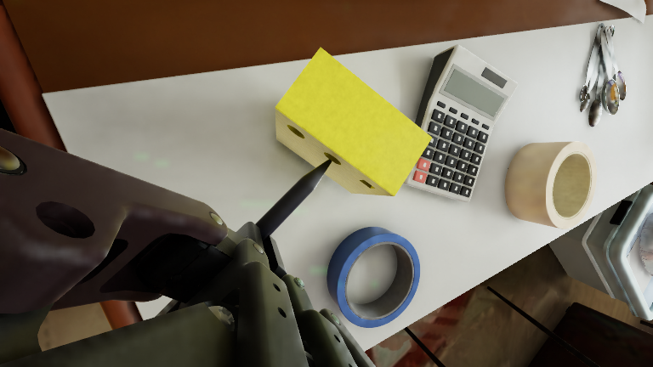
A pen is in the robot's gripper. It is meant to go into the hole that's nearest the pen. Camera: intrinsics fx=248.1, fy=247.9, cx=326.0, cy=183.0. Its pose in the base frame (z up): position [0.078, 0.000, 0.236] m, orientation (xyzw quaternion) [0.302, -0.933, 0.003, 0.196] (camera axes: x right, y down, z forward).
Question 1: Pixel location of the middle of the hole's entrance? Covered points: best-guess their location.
(332,158)
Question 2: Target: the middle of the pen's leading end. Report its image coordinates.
(330,160)
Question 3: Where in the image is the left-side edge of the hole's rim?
(323,152)
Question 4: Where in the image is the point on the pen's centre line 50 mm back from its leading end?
(267,224)
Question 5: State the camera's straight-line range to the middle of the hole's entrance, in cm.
14.9 cm
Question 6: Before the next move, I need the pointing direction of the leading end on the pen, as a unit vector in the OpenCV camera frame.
[0.66, -0.70, 0.27]
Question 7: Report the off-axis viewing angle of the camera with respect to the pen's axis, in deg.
70°
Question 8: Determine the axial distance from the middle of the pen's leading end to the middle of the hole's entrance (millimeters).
2 mm
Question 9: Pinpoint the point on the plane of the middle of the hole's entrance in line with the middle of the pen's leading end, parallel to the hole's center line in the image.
(332,157)
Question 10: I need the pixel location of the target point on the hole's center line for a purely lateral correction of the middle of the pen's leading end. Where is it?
(330,161)
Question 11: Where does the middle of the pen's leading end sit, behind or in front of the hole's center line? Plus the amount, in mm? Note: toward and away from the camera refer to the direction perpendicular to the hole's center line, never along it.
Unclear from this view: probably between 12 mm in front and 0 mm. A closer look or another angle would help.
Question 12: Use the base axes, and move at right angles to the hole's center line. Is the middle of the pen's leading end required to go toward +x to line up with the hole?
no
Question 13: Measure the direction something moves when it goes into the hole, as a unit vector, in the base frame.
[0.00, -1.00, 0.00]
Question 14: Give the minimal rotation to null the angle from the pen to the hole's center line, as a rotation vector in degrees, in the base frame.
[-5, 0, 11]
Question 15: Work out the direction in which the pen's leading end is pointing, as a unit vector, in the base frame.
[-0.19, -0.98, -0.08]
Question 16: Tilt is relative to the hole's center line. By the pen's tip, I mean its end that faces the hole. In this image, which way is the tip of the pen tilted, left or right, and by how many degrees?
Right, 9 degrees
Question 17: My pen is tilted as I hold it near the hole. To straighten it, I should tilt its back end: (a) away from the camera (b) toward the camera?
a
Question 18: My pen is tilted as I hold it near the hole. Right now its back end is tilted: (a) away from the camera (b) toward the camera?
b
